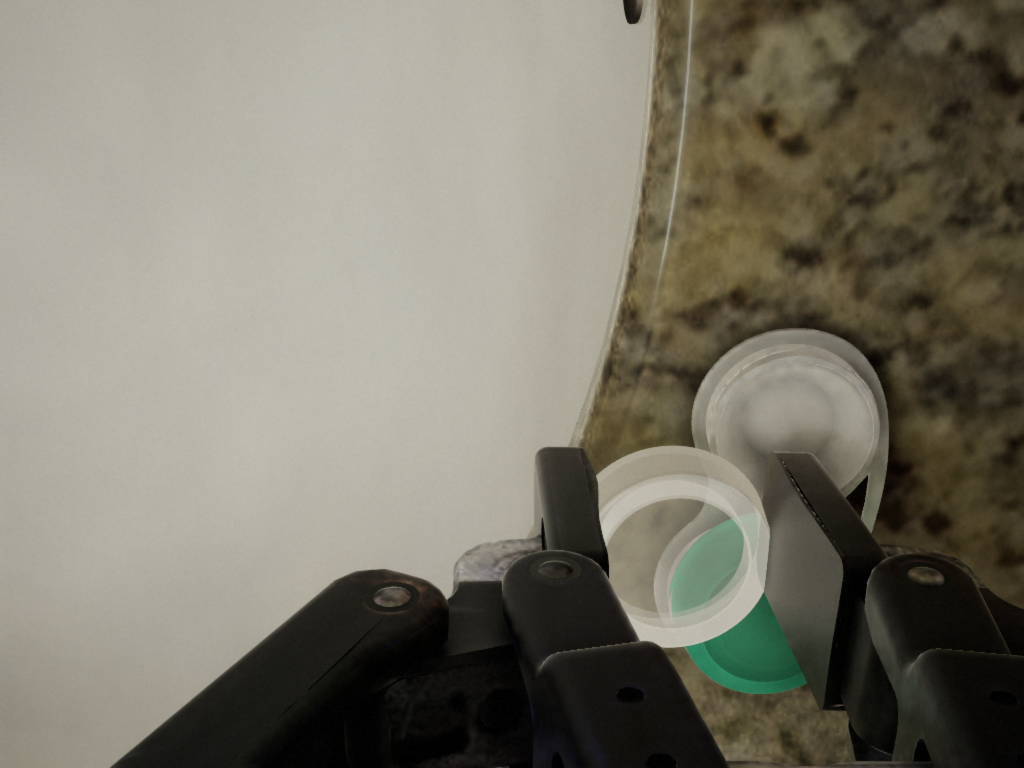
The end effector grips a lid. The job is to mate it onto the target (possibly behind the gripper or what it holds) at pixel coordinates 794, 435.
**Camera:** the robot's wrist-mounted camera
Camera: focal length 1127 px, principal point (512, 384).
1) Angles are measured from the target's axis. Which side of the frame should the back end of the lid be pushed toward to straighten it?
Left
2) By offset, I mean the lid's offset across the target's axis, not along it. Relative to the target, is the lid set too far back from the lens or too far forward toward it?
Too far back from the lens, 7 mm.
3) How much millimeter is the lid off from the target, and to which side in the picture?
24 mm to the left
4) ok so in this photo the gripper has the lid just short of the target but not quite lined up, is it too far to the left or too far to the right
too far to the left
